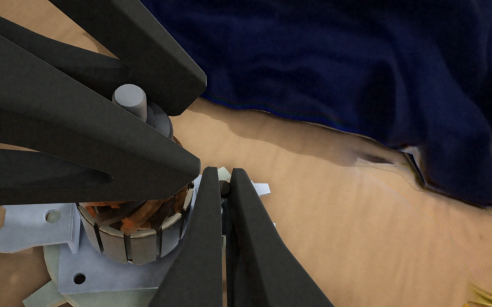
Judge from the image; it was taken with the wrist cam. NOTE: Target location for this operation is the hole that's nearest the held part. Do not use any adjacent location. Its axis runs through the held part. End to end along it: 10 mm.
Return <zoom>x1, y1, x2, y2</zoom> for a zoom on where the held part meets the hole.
<zoom>180, 130, 280, 230</zoom>
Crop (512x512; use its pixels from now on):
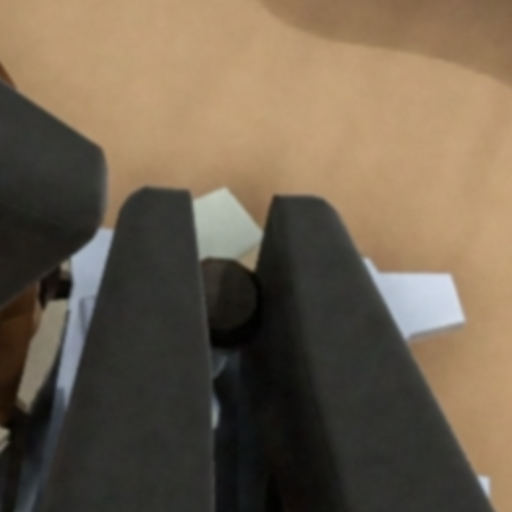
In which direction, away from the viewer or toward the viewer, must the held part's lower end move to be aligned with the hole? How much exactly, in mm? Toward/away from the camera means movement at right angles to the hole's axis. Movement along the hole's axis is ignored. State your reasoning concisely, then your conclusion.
Bottom at (199, 362), hole at (183, 408)
Gap along the axis ≈ 0.5 mm
Pushed straight in, it lands at (198, 366)
Its miss has a component of 44.7 px away from the viewer
Scale that way ≈ 15.71 px/mm
Offset = 44.7 / 15.71 = 2.8 mm
Answer: 2.8 mm toward
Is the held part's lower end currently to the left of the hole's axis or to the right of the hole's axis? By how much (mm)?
0.1 mm right
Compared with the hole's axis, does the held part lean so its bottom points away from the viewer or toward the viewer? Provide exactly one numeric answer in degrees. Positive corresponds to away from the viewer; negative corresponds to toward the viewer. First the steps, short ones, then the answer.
If it were straight, the held part would be seen about 25° from end-on
It's seen about 23° from end-on
Its tail end leans 25 - 23 = 2° toward the viewer, so its bottom points away from the viewer
Answer: +2
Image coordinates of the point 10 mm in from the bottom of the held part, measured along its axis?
(221, 295)
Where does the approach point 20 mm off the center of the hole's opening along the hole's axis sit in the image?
(229, 254)
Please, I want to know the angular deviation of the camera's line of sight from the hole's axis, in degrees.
24
